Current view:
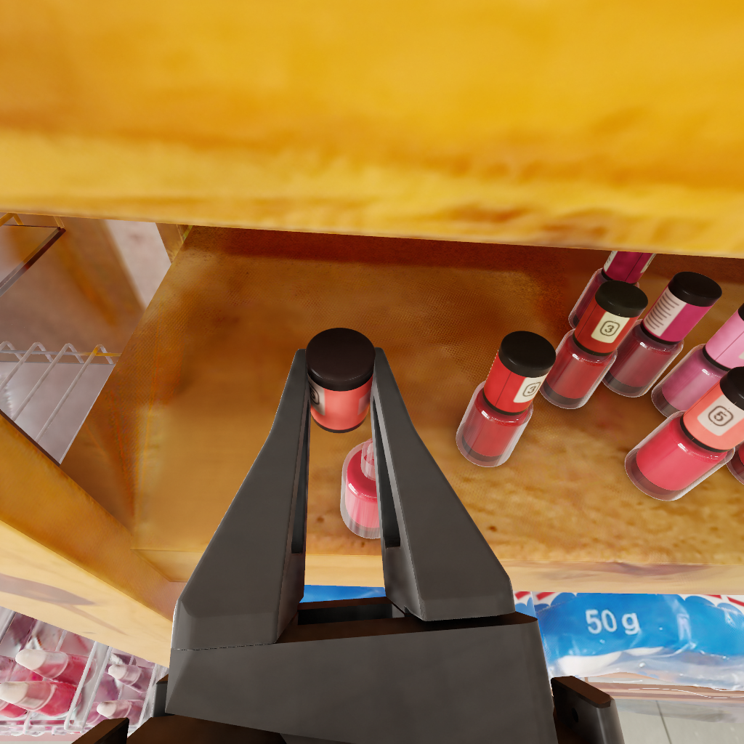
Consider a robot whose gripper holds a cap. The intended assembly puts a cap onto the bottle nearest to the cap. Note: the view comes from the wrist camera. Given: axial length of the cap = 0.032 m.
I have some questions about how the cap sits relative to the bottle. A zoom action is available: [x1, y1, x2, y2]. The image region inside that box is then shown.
[240, 330, 410, 500]
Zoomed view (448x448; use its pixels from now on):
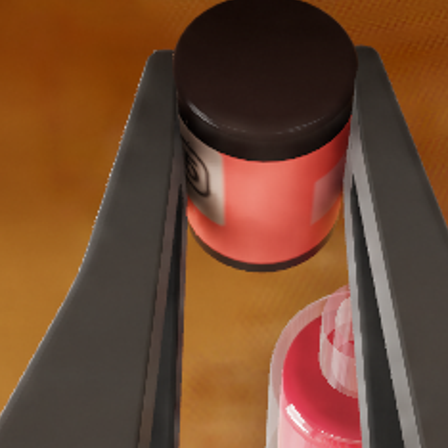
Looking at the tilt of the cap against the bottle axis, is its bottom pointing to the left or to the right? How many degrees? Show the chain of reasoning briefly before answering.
Bottom at [262, 204]
30 mm back along its center line: [266, 68]
If it were straight, that would be at [260, 56]
The difference has a component of 6.3 px to the right
At about 8.44 px/mm, that's 6.3 / 8.44 = 0.7 mm
Its back end leans asin(0.7 / 30) = 1° that way, so its bottom points to the left
=> 1° left
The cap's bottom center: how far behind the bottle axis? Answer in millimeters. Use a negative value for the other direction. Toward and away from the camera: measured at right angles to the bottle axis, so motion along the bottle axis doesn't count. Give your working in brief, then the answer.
Bottom at [262, 204], bottle at [367, 319]
Gap along the axis ≈ 12.6 mm
Pushed straight on, it lands at [263, 254]
Its miss has a component of 60.1 px away from the viewer
Scale that way ≈ 5.91 px/mm
Offset = 60.1 / 5.91 = 10.2 mm
=> 10.2
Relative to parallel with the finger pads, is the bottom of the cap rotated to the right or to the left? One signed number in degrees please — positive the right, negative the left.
-1
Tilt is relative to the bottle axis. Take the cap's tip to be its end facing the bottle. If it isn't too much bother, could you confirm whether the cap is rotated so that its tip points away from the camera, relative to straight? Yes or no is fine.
Yes
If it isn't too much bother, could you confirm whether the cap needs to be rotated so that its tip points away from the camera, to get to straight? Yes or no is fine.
No
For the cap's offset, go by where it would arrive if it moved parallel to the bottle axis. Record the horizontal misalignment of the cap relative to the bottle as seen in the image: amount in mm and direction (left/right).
15.7 mm left
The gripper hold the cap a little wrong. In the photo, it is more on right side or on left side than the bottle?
Left side
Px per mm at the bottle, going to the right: 7.0
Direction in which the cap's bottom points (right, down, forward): [-0.08, 0.61, 0.79]
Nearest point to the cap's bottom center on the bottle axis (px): [373, 272]
